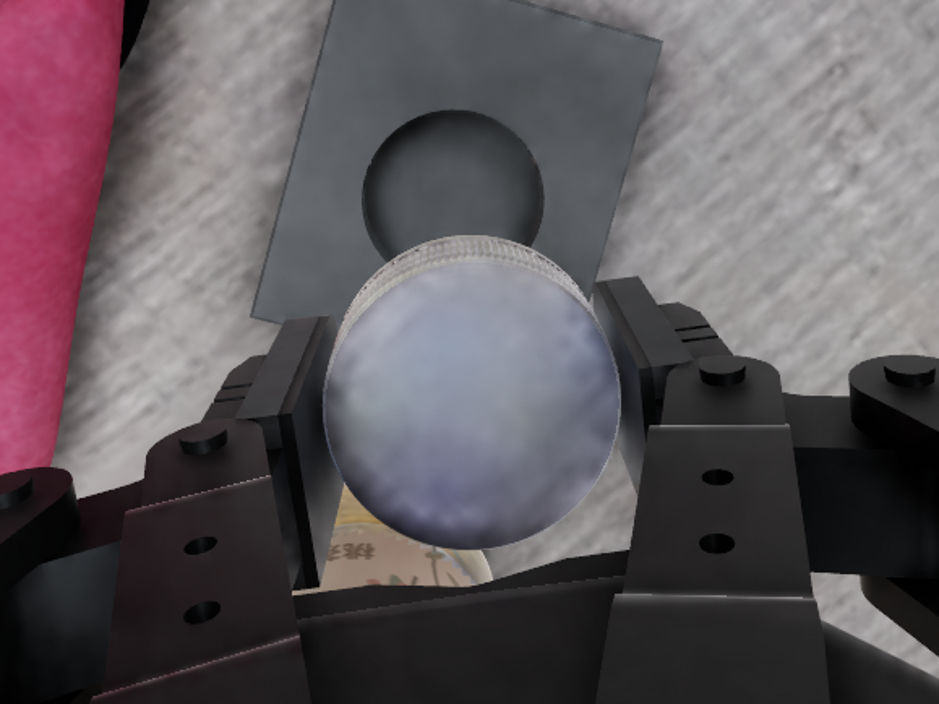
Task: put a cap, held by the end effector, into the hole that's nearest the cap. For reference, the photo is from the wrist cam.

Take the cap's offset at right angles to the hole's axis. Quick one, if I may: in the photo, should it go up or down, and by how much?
Up, 14.2 mm
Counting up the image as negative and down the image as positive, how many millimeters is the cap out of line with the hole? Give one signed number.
+14.2 mm
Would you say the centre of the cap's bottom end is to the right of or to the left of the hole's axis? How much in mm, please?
0.6 mm right
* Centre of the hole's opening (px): [453, 200]
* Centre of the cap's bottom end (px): [470, 368]
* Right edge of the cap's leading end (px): [604, 366]
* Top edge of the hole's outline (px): [453, 109]
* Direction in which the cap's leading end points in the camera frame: [-0.07, -0.07, 0.99]
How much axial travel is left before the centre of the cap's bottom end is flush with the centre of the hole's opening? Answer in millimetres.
Hard to tell from nearly end-on: probably 74 to 97 mm. A side view would settle it.
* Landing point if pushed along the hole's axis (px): [456, 263]
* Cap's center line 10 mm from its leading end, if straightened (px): [473, 390]
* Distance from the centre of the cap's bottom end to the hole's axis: 14.2 mm
